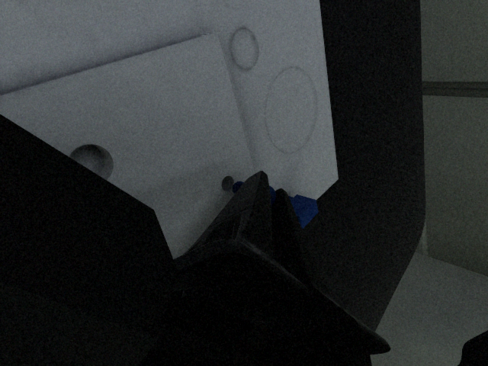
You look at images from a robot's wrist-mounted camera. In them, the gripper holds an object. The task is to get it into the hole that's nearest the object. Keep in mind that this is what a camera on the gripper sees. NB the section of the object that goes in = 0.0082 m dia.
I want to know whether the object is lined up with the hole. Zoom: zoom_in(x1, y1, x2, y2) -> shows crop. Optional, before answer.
zoom_in(180, 140, 280, 240)
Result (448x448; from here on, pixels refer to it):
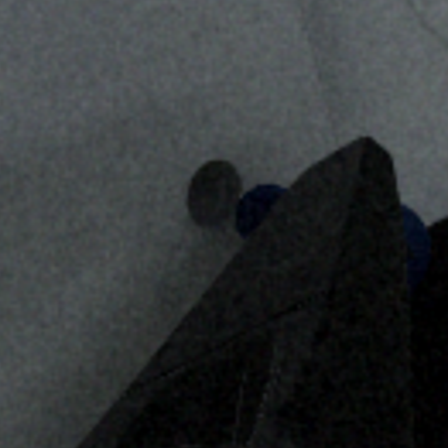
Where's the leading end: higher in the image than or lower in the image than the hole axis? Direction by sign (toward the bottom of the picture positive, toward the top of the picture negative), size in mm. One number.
0.6
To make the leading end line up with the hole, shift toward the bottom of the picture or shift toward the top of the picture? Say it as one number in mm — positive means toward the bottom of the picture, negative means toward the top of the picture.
-0.6
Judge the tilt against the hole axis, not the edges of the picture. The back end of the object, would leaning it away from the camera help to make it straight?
Yes
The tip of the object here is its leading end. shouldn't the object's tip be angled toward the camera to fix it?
yes
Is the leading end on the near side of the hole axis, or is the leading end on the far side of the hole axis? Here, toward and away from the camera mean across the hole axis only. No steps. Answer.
far side
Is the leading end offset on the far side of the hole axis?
yes
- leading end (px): (261, 213)
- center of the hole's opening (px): (215, 194)
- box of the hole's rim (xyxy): [187, 160, 241, 228]
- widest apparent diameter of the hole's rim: 69 px
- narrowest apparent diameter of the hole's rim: 52 px
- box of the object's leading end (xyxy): [233, 182, 288, 244]
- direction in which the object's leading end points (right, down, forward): [-0.51, -0.16, 0.84]
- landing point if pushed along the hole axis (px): (239, 206)
